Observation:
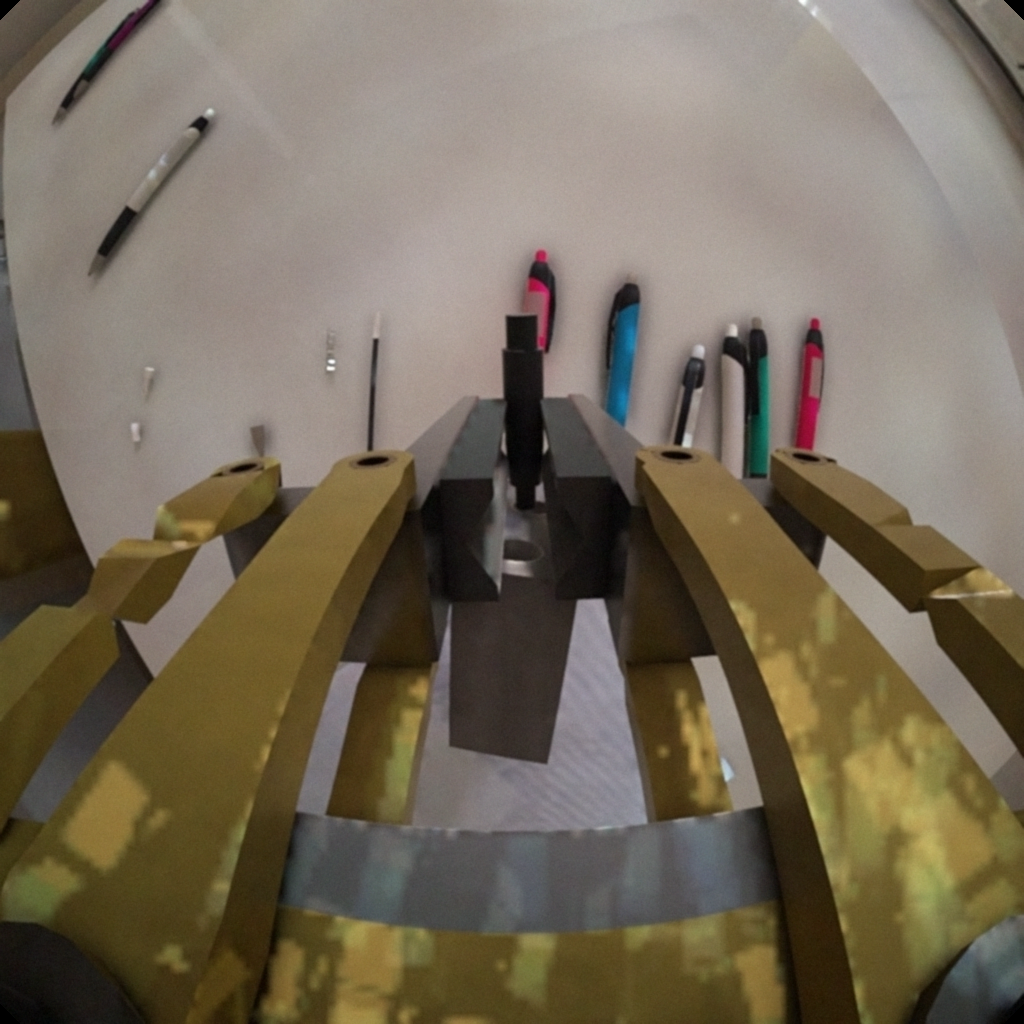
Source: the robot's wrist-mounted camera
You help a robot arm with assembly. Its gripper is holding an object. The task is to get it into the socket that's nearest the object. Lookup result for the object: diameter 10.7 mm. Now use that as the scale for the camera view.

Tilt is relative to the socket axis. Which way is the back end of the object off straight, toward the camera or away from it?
Toward the camera, by 7°.
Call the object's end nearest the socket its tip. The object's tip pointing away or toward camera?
away
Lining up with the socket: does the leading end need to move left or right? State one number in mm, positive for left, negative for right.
-2
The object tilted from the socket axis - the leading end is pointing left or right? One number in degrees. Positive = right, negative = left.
+6
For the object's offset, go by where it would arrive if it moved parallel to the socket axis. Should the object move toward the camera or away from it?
away
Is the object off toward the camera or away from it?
toward
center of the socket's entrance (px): (533, 507)
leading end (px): (525, 505)
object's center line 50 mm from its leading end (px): (521, 329)
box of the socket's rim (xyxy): [512, 500, 554, 514]
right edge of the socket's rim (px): (554, 509)
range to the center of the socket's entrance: 14.3 cm
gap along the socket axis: 1 mm
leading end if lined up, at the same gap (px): (533, 504)
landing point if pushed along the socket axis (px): (525, 508)
